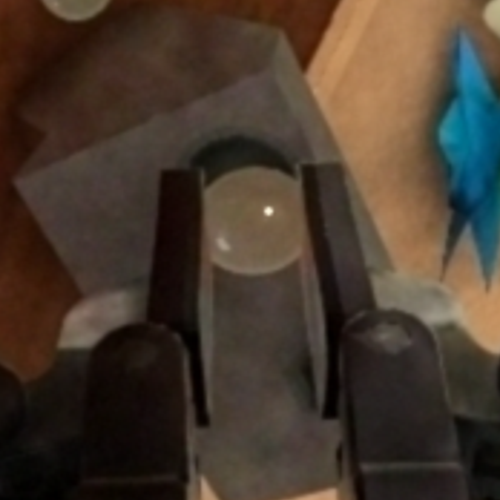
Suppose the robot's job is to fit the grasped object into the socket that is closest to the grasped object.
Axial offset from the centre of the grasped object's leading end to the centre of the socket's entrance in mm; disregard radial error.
20.1 mm
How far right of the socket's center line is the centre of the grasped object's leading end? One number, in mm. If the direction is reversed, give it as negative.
3.4
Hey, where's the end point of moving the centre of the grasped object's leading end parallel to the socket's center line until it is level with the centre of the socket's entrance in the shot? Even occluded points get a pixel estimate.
(265, 158)
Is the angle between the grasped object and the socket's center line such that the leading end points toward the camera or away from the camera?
Toward
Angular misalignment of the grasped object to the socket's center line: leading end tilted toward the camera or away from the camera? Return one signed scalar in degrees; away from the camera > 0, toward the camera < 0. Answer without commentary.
-6
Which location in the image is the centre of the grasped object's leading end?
(253, 207)
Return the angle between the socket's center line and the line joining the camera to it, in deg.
27°
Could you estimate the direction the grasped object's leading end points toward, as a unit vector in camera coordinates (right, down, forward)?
[0.06, -0.57, 0.82]
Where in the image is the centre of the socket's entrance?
(239, 187)
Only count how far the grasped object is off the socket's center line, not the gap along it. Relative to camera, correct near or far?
Far
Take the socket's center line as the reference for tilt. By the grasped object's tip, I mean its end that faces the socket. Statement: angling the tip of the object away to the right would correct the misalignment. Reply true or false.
true
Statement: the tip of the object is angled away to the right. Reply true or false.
false
